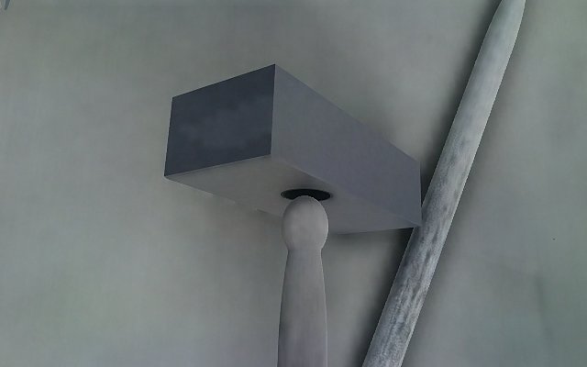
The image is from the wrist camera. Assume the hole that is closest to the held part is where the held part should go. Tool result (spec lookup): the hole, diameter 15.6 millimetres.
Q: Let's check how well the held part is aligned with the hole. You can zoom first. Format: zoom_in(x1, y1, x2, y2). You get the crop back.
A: zoom_in(180, 107, 440, 367)
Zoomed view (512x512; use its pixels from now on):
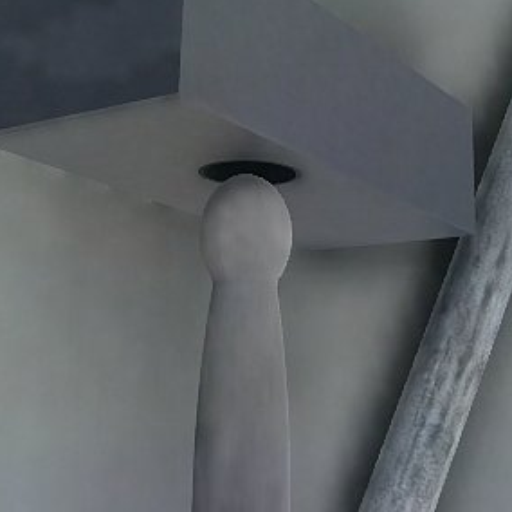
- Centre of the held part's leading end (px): (246, 175)
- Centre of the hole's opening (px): (249, 173)
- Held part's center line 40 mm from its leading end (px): (242, 433)
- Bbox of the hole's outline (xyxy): [203, 161, 296, 185]
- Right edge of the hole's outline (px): (296, 175)
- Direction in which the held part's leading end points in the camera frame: [0.02, -0.96, 0.27]
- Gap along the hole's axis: 2 mm
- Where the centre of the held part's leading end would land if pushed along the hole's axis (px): (246, 161)
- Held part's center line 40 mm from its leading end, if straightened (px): (238, 433)
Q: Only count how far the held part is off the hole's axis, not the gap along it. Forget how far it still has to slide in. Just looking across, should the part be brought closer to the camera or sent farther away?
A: farther away
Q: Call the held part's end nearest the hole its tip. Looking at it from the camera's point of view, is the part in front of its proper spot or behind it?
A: front
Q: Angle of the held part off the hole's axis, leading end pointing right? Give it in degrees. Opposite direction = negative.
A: -1
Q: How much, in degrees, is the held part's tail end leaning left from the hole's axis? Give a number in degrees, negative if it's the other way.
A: -1
